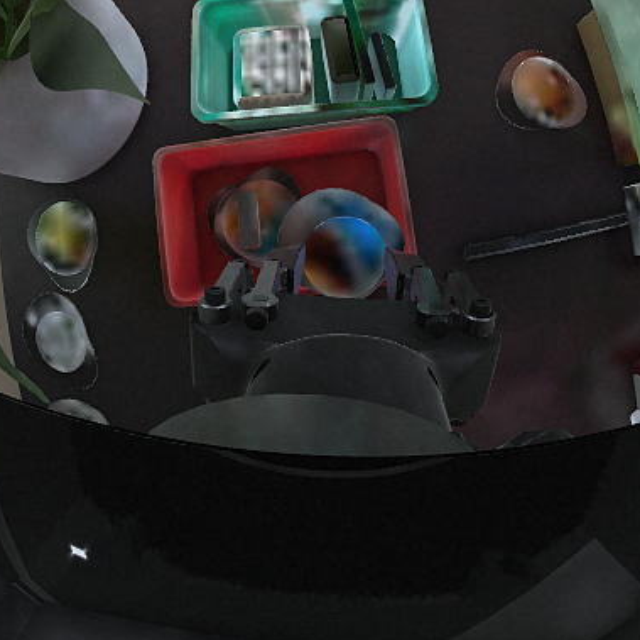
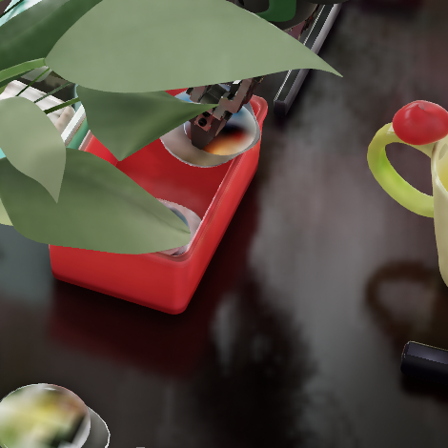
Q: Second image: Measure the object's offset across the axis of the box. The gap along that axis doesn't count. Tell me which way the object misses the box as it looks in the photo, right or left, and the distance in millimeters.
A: Right, 31.6 millimeters

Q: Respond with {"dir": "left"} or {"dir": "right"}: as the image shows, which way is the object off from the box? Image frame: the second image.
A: {"dir": "right"}

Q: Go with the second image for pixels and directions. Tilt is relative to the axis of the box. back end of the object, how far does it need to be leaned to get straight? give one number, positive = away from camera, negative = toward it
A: +5°

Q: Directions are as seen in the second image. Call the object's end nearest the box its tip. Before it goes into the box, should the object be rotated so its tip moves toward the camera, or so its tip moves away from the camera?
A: It should be rotated so its tip moves toward the camera.

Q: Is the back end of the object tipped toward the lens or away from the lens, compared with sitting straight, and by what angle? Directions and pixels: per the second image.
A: Toward the lens, 5°

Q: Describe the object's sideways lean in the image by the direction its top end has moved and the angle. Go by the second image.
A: Right, 6°

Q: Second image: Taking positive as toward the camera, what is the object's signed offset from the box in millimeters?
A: -22.0 mm

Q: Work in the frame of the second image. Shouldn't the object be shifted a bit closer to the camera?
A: Yes

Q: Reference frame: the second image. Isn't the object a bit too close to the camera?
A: No
